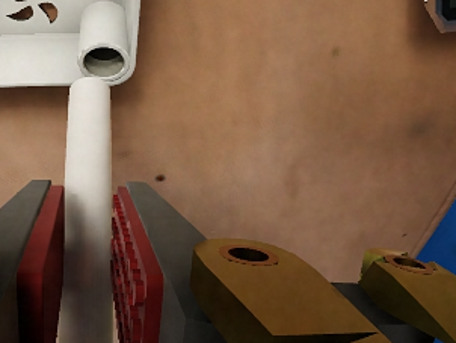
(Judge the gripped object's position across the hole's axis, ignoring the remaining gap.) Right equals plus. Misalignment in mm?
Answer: -4 mm
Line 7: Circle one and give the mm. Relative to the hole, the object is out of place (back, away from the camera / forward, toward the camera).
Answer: Back, away from the camera, 4 mm
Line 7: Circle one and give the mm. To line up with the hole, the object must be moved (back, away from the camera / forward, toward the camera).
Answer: Forward, toward the camera, 4 mm
